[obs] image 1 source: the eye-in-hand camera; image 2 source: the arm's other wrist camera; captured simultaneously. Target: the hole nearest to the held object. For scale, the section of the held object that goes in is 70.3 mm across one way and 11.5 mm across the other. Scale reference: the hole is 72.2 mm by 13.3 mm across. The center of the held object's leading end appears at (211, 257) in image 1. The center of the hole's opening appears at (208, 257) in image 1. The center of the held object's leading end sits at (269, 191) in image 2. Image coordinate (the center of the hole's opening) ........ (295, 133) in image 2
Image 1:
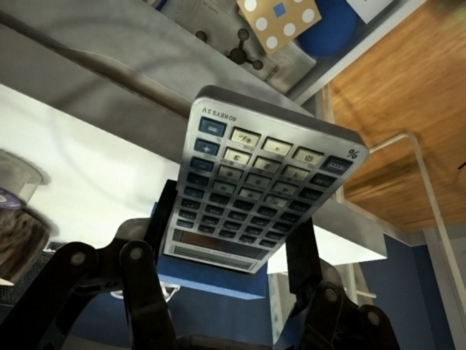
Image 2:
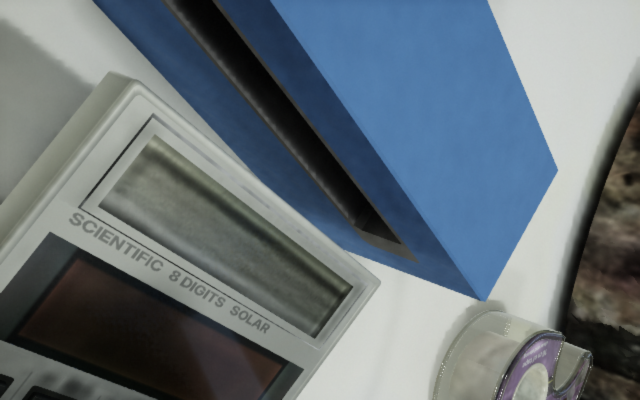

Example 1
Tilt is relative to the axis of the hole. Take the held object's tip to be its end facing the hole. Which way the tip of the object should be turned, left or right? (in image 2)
It should be turned to the left.
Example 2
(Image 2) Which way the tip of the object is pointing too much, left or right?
It points too much to the right.
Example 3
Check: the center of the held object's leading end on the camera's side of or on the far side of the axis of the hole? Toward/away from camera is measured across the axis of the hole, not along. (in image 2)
camera's side
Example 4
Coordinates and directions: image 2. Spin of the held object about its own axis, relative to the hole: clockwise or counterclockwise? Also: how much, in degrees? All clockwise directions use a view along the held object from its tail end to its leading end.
1° clockwise
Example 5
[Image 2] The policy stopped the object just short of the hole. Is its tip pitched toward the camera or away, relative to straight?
Its tip is pitched toward the camera.
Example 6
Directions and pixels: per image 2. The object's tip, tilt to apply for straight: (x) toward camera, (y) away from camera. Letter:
y
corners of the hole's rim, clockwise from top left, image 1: (167, 237), (250, 258), (248, 275), (162, 254)
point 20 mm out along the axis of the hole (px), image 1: (216, 252)
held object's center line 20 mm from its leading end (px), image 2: (200, 280)
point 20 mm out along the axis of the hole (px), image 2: (233, 220)
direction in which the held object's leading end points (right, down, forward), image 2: [0.60, -0.79, 0.08]
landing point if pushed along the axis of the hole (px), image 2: (306, 138)
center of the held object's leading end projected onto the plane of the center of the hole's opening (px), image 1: (207, 259)
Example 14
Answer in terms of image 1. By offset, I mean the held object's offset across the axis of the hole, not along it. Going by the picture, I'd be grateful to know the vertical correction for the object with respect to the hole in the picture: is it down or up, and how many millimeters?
Up, 2.3 mm
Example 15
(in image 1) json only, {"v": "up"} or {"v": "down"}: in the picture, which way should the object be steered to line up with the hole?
{"v": "up"}
